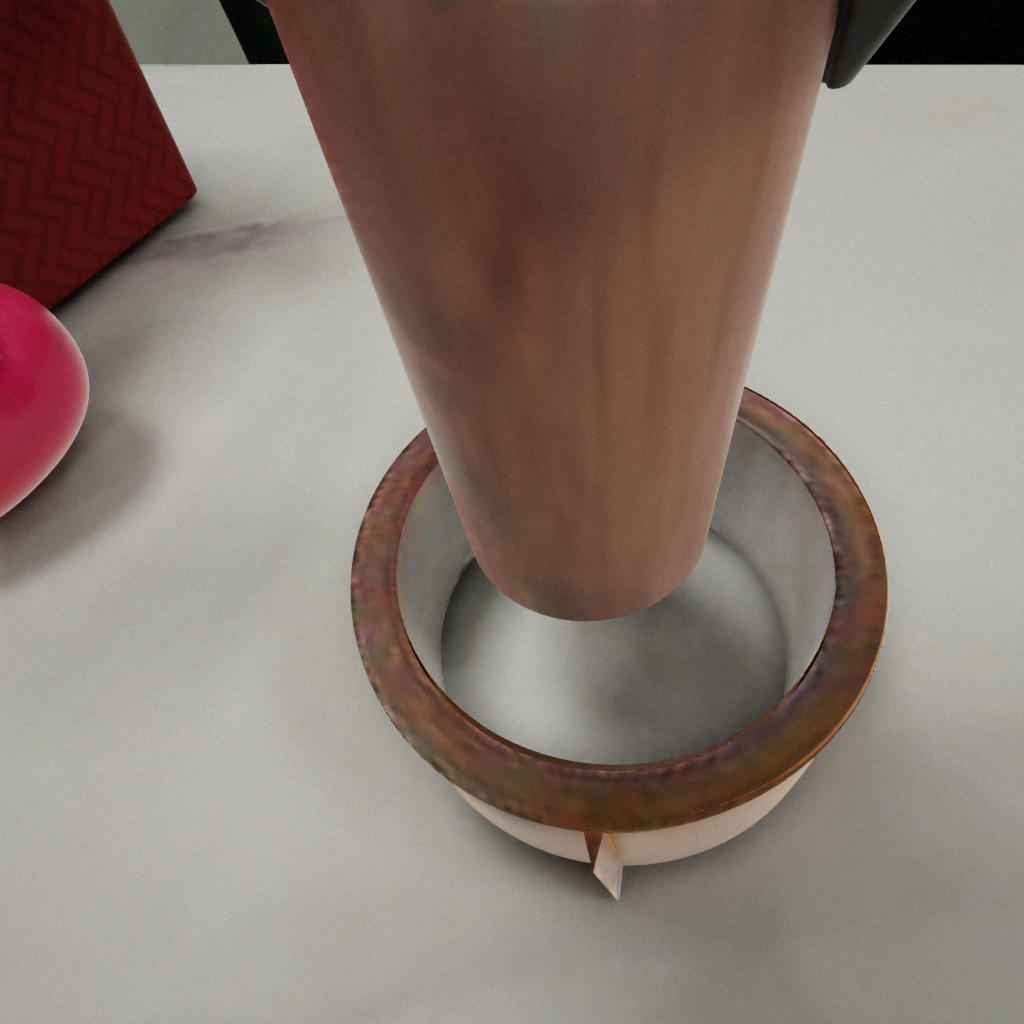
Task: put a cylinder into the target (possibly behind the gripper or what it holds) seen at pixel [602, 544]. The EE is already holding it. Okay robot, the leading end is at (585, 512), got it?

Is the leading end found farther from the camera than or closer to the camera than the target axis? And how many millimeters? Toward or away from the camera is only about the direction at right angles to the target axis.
farther, 4.9 mm

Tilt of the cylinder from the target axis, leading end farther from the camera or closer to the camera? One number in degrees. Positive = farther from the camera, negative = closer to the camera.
1
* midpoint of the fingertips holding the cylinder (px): (583, 7)
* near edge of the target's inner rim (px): (614, 773)
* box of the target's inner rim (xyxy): [398, 389, 836, 771]
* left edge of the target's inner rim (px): (393, 551)
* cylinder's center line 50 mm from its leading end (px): (567, 276)
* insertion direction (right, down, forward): [0.13, 0.56, 0.82]
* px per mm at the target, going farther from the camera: 4.7
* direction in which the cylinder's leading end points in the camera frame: [0.14, 0.55, 0.83]
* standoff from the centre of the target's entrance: 3.2 mm
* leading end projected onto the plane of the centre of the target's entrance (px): (586, 522)
